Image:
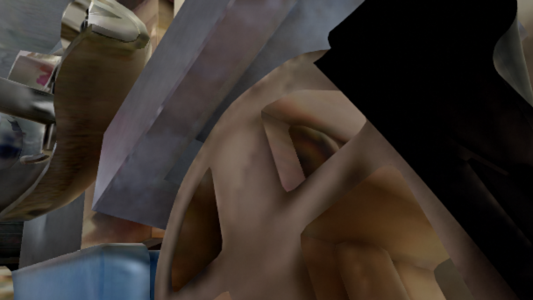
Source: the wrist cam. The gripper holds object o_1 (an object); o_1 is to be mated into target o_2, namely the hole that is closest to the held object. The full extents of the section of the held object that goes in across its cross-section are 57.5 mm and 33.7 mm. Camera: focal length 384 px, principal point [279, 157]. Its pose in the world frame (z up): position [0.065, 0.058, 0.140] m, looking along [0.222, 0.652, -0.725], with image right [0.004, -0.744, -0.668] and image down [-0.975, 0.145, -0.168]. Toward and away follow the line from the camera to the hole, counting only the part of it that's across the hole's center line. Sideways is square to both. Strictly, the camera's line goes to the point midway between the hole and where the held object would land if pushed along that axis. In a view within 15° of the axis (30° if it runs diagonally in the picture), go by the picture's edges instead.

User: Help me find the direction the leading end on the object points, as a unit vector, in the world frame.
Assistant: [0.85, 0.49, -0.20]

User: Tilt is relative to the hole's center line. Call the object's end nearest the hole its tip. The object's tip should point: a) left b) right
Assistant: a

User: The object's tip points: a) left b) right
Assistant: b

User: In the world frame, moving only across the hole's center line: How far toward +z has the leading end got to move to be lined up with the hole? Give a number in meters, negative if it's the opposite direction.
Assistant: -0.0027

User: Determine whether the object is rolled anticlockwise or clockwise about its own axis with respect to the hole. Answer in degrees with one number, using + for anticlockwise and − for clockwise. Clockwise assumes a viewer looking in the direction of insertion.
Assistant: -1

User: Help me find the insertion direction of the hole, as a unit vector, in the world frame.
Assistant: [0.79, 0.56, -0.26]

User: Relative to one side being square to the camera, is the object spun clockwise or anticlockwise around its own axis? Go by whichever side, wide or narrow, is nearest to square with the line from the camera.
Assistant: anticlockwise

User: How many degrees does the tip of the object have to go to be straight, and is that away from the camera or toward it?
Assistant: 6°, away from the camera

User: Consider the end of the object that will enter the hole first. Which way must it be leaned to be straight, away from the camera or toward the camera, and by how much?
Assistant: Away from the camera, 6°
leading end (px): [290, 139]
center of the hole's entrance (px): [304, 117]
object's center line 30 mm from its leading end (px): [336, 265]
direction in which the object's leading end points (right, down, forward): [-0.23, -0.72, 0.65]
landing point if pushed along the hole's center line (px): [284, 124]
